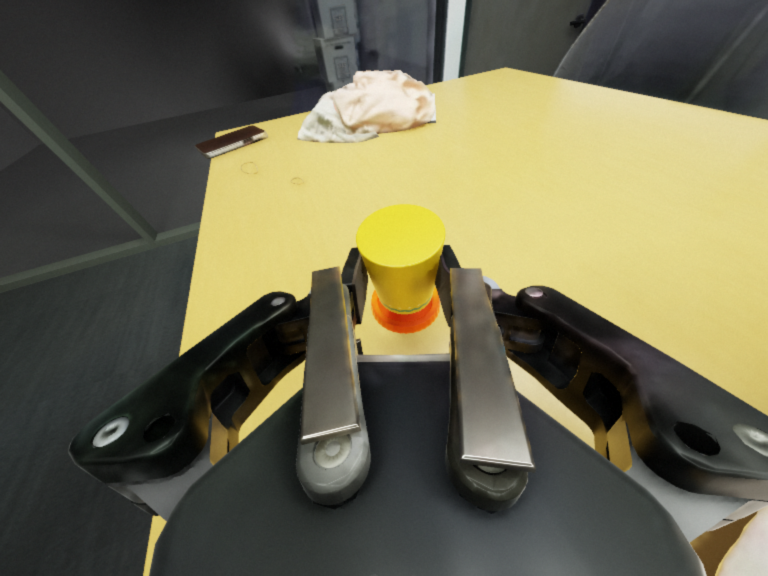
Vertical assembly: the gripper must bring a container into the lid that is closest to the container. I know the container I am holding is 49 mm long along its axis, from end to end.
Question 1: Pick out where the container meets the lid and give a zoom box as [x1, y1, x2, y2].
[310, 170, 520, 380]
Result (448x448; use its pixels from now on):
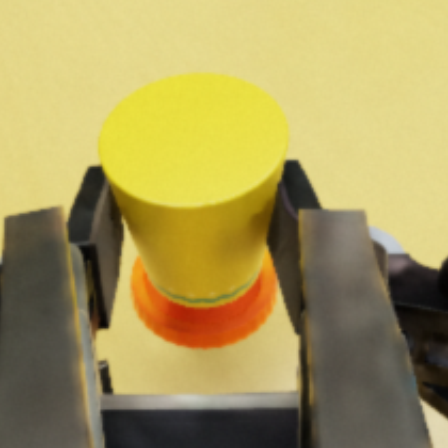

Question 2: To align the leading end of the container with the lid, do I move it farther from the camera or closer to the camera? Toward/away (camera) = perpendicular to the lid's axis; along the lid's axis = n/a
Farther

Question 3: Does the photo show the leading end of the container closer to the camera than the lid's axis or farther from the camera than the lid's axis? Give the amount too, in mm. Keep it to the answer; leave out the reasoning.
Closer, 8.7 mm

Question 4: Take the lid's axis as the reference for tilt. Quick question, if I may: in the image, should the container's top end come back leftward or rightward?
It should come back 2° rightward.

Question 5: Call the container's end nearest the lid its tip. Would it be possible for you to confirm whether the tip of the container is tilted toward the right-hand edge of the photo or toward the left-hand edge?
It is tilted toward the right-hand edge.

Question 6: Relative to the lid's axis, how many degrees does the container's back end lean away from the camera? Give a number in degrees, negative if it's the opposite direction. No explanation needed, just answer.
-6

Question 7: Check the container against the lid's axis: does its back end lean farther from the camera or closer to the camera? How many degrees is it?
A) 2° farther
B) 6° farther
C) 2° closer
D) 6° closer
D

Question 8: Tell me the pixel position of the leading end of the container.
(202, 256)

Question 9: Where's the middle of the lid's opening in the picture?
(202, 272)

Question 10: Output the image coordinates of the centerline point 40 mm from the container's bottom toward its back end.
(193, 161)

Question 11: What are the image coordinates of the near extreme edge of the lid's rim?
(204, 323)

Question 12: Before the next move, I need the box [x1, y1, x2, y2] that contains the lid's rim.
[144, 229, 262, 322]

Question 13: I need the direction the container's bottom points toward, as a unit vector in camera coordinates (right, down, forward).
[0.12, 0.56, 0.82]

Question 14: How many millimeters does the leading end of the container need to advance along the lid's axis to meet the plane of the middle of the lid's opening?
18.9 mm

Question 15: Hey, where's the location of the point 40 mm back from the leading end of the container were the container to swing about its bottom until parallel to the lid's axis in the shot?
(197, 149)

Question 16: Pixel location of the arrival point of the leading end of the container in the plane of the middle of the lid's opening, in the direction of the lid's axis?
(204, 294)

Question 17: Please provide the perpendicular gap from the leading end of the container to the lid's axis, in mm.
8.8 mm
